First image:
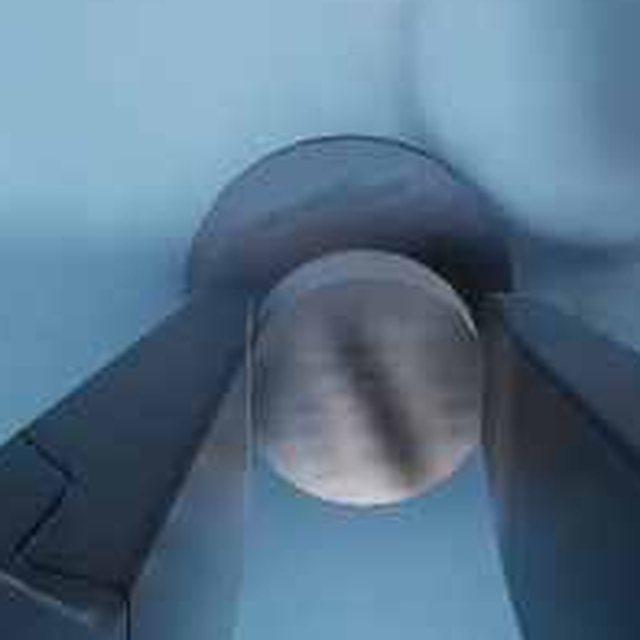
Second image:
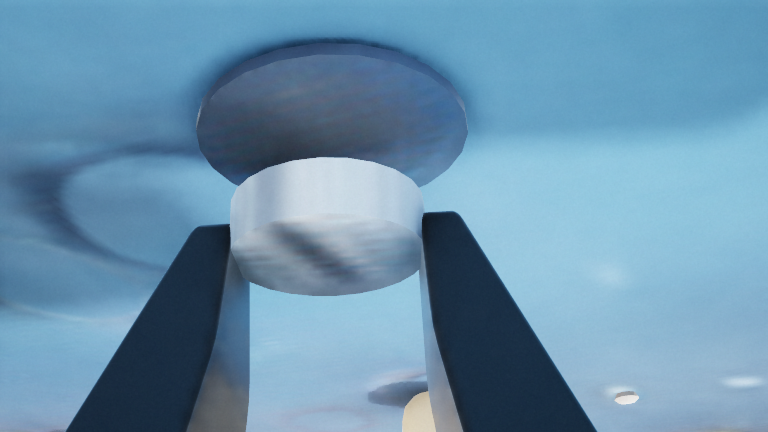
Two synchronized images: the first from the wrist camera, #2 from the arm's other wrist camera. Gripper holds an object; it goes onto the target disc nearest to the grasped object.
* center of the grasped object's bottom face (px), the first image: [361, 361]
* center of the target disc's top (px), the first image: [348, 297]
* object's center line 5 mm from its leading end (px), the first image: [365, 388]
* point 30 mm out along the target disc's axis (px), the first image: [373, 474]
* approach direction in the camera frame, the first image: [0.02, -0.27, 0.96]
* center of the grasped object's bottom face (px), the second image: [328, 207]
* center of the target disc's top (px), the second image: [333, 141]
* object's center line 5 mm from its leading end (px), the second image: [329, 251]
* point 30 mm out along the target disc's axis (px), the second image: [340, 408]
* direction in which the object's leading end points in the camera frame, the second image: [-0.05, -0.89, 0.46]
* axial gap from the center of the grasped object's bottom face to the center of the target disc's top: 9.3 mm
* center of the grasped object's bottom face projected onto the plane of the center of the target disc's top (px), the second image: [326, 133]
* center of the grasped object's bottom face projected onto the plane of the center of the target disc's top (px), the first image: [354, 314]
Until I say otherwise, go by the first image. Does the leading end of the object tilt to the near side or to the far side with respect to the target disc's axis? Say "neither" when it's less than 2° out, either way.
neither
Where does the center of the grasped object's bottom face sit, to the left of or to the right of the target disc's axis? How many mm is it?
right, 0.3 mm
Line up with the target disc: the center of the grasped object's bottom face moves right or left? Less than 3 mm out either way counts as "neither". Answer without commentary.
neither
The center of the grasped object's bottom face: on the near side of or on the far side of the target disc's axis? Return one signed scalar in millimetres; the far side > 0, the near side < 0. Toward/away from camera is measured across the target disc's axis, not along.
1.8
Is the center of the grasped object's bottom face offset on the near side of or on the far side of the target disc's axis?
far side
